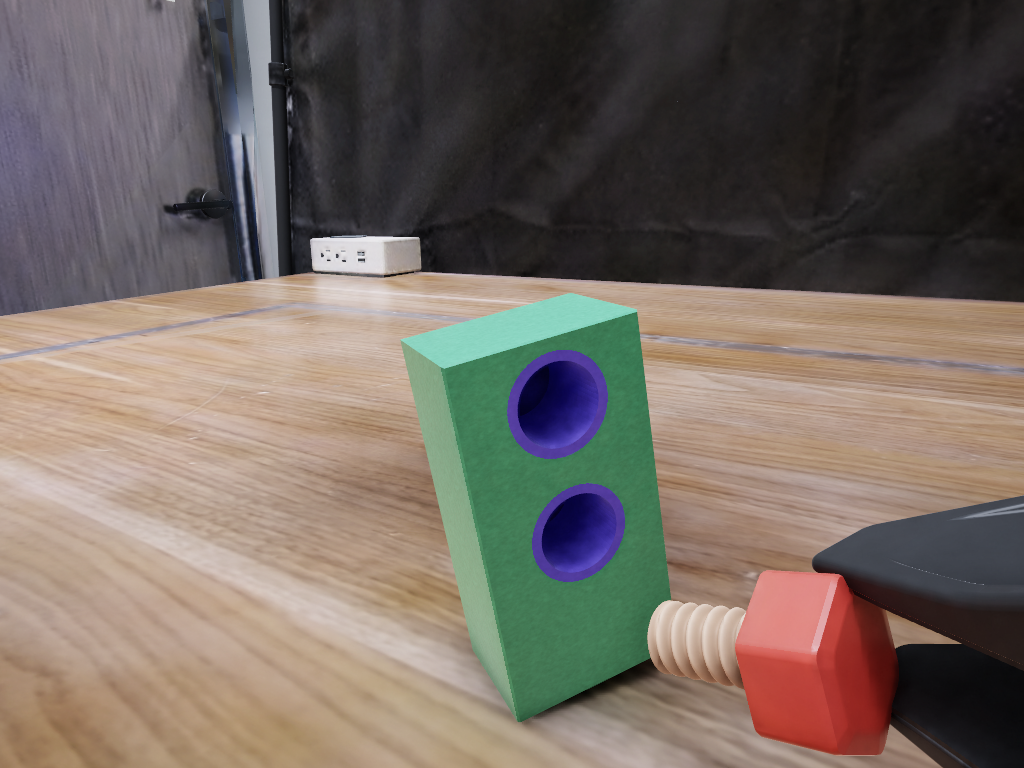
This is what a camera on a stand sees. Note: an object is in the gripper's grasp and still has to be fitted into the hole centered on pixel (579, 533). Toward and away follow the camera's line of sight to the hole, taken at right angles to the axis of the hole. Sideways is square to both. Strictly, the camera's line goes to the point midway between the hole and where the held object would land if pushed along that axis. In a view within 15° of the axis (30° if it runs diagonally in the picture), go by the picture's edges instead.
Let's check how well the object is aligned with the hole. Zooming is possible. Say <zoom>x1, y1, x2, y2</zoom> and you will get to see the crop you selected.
<zoom>480, 318, 930, 768</zoom>
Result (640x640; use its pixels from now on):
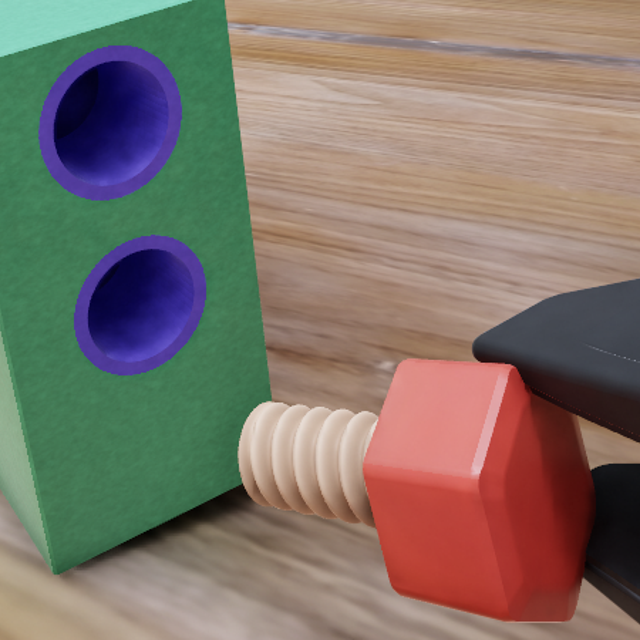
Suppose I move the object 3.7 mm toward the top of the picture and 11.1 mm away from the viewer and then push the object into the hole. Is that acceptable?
No. That move goes the wrong way. Tilt the object's tail end 28 degrees toward the bottom of the picture, pivoting on its leading end. Shift the object 3.7 mm toward the top of the picture and 11.1 mm toward the viewer. Then slide it straight in.
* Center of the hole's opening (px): (142,306)
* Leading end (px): (263,452)
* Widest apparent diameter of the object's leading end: 104 px
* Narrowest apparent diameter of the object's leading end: 61 px
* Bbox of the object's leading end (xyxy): [232, 401, 292, 505]
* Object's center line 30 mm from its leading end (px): (505,488)
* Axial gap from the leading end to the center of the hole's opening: 22.2 mm
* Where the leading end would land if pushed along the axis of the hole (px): (171,367)
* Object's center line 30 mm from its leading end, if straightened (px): (447,623)
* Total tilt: 28 degrees
